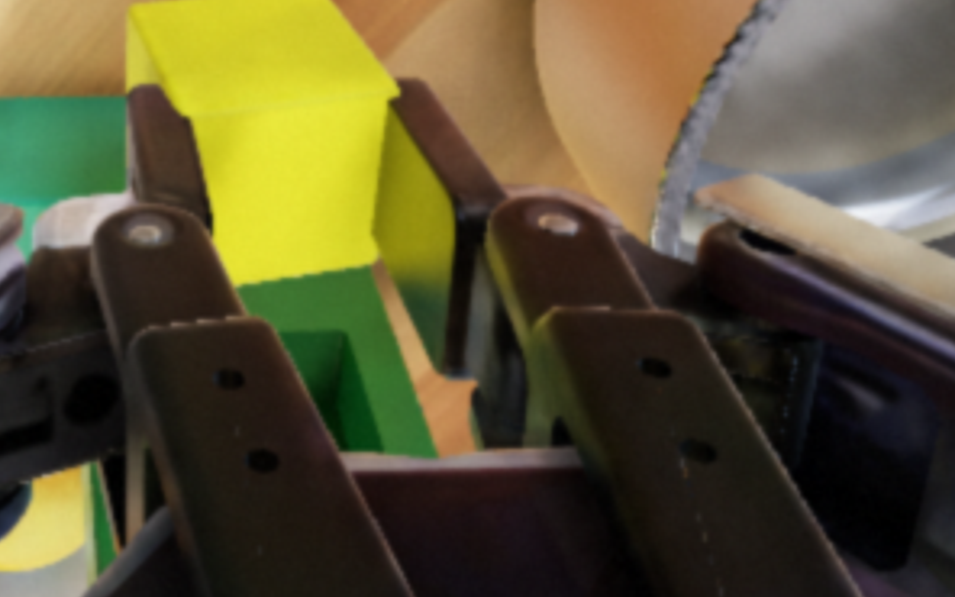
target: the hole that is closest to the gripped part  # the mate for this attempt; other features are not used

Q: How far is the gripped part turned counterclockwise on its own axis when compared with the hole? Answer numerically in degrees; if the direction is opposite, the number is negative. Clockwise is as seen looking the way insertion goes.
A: 9
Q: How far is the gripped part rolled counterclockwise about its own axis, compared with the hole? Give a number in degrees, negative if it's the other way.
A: 9
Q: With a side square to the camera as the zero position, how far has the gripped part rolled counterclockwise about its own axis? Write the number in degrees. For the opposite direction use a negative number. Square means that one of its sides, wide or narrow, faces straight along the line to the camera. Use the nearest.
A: 21
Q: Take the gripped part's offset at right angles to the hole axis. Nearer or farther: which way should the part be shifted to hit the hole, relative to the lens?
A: Farther
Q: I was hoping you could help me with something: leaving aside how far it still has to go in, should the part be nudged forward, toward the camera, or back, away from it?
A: back
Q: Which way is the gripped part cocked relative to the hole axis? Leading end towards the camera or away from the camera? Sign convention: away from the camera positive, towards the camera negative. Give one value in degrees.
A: 0
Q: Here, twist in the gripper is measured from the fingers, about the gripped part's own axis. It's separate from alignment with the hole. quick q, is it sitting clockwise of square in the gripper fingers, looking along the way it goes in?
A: no
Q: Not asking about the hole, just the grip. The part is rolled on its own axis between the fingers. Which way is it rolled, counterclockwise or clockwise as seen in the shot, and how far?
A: Counterclockwise, 11°
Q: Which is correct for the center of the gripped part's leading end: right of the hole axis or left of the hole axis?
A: Left
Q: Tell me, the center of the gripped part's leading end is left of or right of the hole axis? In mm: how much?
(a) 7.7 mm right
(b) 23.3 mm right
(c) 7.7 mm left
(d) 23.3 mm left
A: c
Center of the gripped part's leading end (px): (245, 214)
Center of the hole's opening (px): (275, 399)
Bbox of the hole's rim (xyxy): [173, 330, 391, 479]
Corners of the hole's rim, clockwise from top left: (173, 334), (346, 330), (391, 473), (194, 479)
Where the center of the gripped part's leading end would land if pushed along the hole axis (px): (225, 421)
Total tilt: 1 degree
